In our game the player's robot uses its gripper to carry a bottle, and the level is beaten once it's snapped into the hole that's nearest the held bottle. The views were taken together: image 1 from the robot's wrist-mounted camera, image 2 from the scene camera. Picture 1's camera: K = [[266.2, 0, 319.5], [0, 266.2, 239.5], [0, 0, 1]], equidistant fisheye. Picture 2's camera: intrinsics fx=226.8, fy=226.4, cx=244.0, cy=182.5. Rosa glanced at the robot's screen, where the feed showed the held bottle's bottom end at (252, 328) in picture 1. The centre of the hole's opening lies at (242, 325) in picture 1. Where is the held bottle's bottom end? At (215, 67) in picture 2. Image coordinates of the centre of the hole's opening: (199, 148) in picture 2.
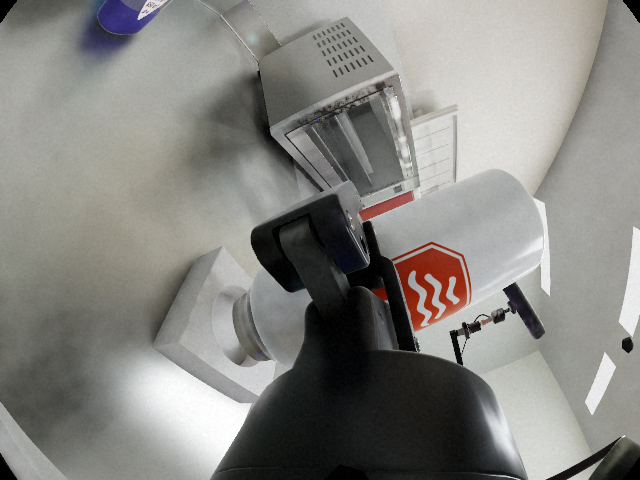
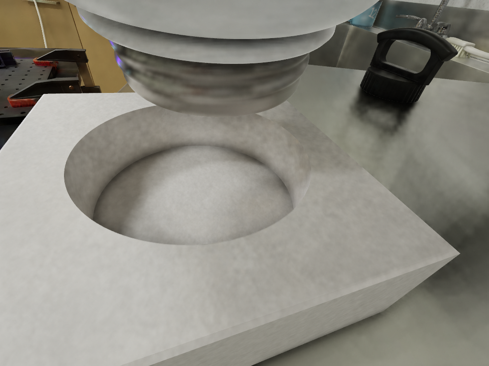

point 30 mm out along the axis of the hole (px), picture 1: (268, 319)
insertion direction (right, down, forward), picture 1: [-0.89, 0.35, 0.30]
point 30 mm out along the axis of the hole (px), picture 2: (196, 50)
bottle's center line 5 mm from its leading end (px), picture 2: (215, 51)
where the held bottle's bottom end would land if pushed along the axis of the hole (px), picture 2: (214, 127)
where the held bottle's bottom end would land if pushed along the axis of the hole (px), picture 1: (232, 333)
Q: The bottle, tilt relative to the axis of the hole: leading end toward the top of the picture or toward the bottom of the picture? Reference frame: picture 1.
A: down
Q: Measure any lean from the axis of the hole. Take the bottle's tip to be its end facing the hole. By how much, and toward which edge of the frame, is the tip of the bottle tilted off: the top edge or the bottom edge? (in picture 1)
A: 4° toward the bottom edge
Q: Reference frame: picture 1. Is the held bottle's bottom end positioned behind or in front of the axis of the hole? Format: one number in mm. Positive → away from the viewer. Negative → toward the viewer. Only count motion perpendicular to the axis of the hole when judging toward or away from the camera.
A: -16.0
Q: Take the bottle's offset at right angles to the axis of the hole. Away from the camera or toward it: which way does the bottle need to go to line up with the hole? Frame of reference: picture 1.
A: away
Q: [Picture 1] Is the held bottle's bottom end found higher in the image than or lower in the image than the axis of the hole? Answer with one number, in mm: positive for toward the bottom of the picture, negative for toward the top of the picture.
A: 4.5
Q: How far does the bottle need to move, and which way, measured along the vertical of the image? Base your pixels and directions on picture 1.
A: 4.5 mm toward the top
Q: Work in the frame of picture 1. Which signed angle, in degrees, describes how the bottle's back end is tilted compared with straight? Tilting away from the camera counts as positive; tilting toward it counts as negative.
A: +10°
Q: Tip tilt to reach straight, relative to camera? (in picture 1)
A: 10° away from the camera.
